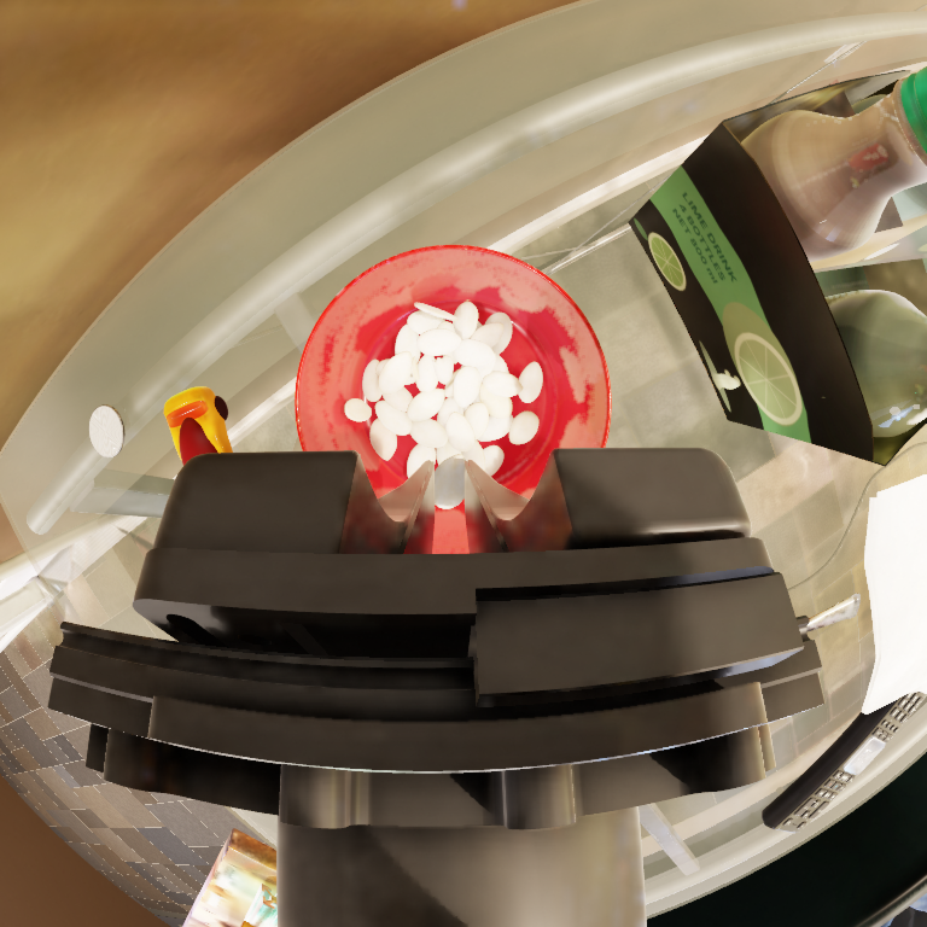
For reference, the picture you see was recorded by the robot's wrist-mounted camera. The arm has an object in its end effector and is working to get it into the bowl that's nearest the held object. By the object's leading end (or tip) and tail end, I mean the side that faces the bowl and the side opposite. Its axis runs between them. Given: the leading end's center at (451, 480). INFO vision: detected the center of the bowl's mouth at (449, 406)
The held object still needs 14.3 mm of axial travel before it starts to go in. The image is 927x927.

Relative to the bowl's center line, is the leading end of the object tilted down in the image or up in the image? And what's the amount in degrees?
Hard to tell from this view: probably between 2° up and 28° down. A closer look or another angle would help.
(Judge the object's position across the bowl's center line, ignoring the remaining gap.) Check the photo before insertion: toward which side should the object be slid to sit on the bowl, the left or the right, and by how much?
The left, 1.6 mm
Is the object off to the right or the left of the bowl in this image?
The right
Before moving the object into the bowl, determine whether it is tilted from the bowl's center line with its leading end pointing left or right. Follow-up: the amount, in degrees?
Can't tell exactly from this view: somewhere between 10° left and 20° right. I'd look again from closer, or from another side.
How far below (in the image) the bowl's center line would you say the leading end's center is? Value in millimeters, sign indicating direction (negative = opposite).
23.7
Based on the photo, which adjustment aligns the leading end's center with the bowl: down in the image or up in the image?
Up
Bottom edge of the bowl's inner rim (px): (450, 557)
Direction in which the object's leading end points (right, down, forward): [0.10, -0.16, 0.98]
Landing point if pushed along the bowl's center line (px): (454, 471)
